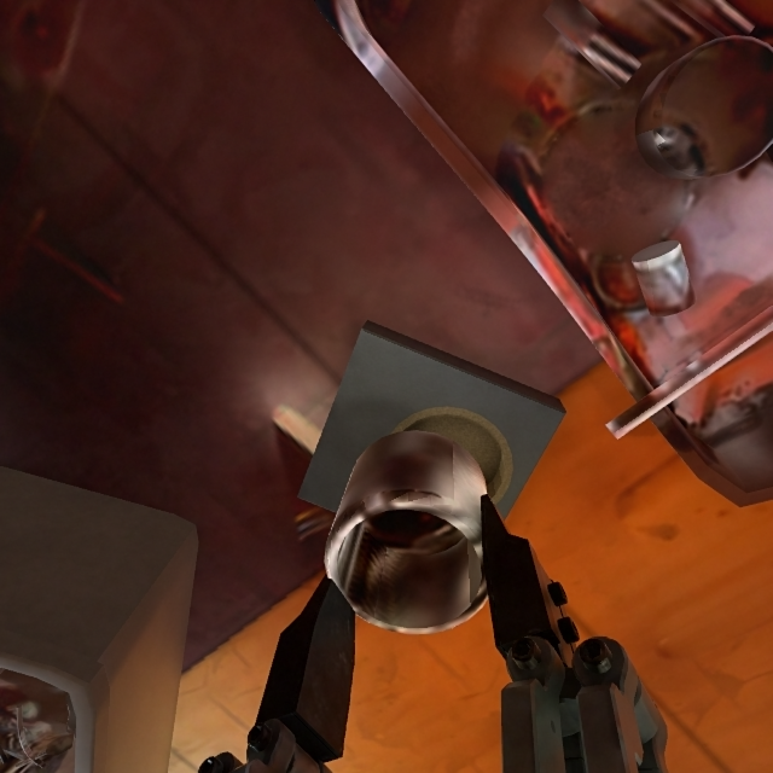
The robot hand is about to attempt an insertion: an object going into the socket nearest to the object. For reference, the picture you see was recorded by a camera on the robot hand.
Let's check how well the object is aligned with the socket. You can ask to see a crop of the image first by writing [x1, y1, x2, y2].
[270, 300, 570, 600]
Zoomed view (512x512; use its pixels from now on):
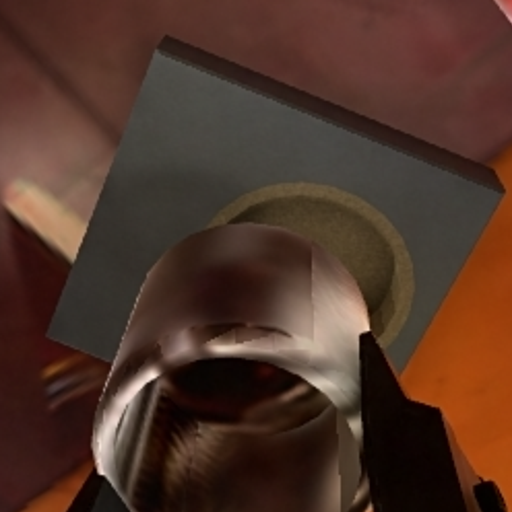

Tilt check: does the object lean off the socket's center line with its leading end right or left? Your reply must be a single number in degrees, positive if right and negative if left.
1

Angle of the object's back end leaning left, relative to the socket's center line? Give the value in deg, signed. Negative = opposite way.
1

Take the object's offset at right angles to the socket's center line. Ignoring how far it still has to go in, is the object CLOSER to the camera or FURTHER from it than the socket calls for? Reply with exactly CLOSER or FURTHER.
CLOSER

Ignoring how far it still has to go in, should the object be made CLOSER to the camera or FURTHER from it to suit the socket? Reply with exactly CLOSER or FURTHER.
FURTHER

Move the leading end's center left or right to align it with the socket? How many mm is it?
11.6 mm right

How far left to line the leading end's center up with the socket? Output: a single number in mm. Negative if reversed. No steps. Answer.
-11.6

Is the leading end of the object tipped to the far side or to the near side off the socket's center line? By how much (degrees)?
0 deg
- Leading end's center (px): (250, 328)
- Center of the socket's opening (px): (299, 285)
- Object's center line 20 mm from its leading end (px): (244, 379)
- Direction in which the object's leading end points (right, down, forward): [0.12, -0.33, 0.93]
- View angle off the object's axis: 31 deg
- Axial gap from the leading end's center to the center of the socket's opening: 44.4 mm
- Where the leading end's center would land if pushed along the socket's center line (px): (259, 244)
